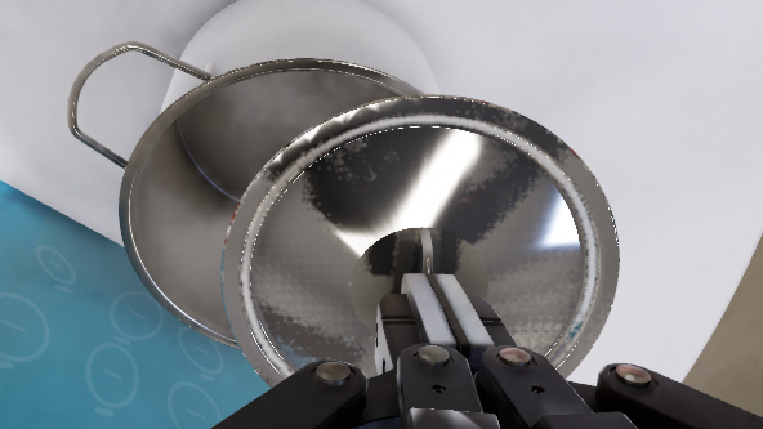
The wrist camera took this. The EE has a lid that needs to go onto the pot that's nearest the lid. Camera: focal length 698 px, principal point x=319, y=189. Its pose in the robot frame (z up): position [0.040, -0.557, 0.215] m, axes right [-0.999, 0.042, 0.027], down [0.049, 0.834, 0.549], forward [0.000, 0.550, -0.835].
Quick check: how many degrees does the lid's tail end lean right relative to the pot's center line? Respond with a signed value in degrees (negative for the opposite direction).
-1
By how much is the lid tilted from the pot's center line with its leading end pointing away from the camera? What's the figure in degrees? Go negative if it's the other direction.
+10
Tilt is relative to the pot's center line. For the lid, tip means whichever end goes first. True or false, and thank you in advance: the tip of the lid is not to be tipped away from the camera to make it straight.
True
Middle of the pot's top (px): x=305, y=230
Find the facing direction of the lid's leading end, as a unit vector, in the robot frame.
[-0.03, 0.18, -0.98]
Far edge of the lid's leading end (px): x=427, y=413
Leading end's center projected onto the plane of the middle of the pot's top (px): x=410, y=252
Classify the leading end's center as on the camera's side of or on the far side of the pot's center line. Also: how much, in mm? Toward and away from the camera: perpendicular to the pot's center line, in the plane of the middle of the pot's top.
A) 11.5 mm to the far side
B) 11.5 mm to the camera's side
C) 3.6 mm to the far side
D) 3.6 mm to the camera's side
A
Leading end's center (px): x=416, y=279
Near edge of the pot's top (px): x=275, y=58
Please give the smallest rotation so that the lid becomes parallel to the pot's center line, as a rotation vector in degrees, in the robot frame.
[-10, -2, 0]
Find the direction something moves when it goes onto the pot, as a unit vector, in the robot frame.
[0.00, 0.00, -1.00]
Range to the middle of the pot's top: 18.4 cm
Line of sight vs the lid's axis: 31°
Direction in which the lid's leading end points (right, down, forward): [0.02, -0.39, 0.92]
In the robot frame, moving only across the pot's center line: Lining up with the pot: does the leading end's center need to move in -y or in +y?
-y
